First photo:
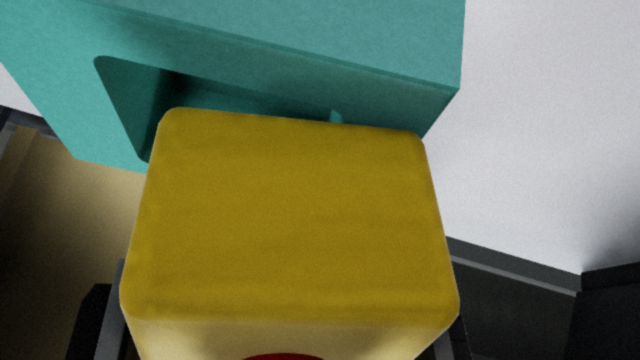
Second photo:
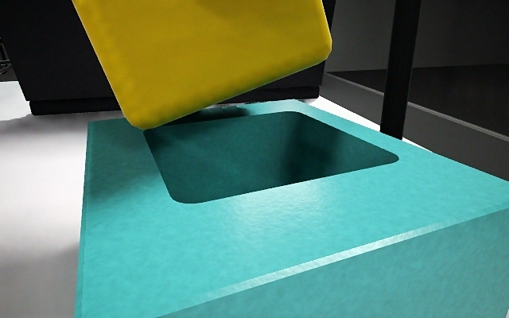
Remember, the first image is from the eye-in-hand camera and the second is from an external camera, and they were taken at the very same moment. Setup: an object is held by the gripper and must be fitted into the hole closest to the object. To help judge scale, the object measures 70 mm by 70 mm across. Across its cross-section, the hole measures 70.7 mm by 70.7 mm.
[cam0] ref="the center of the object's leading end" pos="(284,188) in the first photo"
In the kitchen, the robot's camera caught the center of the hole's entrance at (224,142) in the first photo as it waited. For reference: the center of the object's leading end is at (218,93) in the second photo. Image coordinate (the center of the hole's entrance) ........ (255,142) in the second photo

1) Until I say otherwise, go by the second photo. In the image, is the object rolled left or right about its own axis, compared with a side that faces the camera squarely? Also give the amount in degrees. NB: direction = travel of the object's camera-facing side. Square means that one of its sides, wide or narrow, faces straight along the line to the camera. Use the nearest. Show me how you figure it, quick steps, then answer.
Across its leading end, its midline runs from (137,124) to (290,65)
Square to the camera, that would run from (138,121) to (296,65)
So it's rolled about 14° right
=> 14° right
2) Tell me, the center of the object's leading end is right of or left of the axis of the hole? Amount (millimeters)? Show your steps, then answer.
Leading end at (218,93), hole at (255,142)
Gap along the axis ≈ 14.0 mm
Pushed straight in, it lands at (220,127)
Its miss has a component of 34.9 px left
Scale that way ≈ 2.64 px/mm
Offset = 34.9 / 2.64 = 13.2 mm
=> 13.2 mm left
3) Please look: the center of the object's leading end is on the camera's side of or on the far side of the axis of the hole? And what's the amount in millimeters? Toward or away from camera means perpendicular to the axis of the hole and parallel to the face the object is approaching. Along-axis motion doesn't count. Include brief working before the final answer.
The second photo: leading end at (218,93), hole at (255,142)
The first photo: leading end at (284,188), hole at (224,142)
Let g be the gap along the axis, d the offset away from the second photo's camera, and s the offset to the right in the second photo
s ≈ -13.2 mm
In the second photo it looks 19.4 mm out along the axis: 0.95 g + 0.32 d + 0.02 s = 19.4
In the first photo it looks 21.7 mm across the axis (right is positive): 0.98 d - 0.18 s = 21.7
Solving: g = 14.1 mm, d = 19.7 mm
=> 19.7 mm to the far side
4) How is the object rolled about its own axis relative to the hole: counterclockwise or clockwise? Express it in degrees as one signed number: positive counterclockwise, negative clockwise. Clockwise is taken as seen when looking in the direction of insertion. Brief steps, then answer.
Across its leading end, its midline runs from (137,124) to (290,65)
Matched to the hole, that would run from (137,124) to (289,65)
So it's rolled about 1° clockwise
=> -1
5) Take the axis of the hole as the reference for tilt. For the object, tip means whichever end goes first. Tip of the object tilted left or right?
Right
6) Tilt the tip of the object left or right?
Left
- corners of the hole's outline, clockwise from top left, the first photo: (86,50), (347,112), (312,200), (140,162)
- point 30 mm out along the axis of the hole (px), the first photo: (199,225)
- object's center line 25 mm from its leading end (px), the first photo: (283,259)
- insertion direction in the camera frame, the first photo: [0.17, -0.90, 0.41]
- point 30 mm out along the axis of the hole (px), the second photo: (254,54)
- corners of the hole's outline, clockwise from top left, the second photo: (141,129), (294,110), (408,159), (175,208)
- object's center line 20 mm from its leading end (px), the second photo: (199,41)
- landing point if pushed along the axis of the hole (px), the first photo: (292,149)
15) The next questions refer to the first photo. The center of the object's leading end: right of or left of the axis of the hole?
right
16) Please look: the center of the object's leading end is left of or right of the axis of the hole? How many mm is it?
22.4 mm right
